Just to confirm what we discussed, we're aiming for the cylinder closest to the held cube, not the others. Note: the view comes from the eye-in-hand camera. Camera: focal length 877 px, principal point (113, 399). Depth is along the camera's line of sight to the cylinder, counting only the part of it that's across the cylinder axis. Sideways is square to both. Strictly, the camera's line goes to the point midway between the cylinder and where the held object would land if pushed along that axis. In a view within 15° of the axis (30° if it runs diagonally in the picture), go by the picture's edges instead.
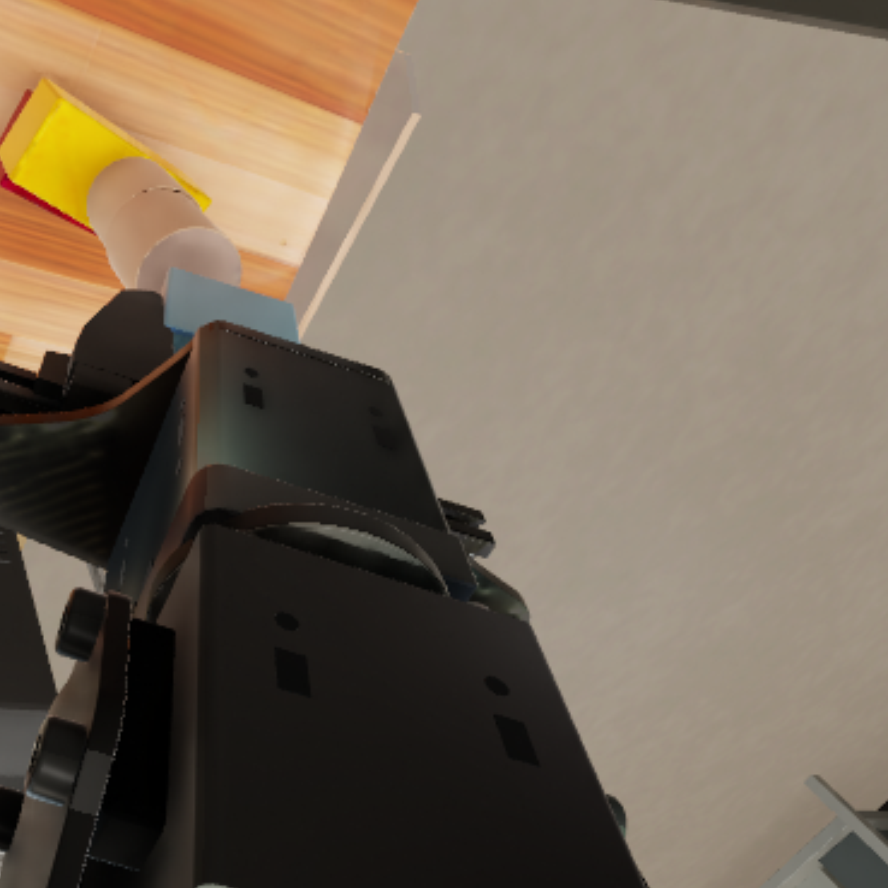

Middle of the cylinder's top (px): (189, 281)
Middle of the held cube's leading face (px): (209, 340)
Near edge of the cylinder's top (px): (158, 241)
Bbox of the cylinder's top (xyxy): [134, 226, 243, 332]
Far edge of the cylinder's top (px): (218, 319)
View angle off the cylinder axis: 31°
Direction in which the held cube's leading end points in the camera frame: [0.10, -0.53, 0.84]
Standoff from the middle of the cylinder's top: 28.6 mm
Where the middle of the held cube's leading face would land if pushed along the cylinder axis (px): (170, 290)
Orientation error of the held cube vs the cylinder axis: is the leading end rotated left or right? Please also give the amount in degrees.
Right, 17°
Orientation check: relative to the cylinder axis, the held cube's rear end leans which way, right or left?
Left
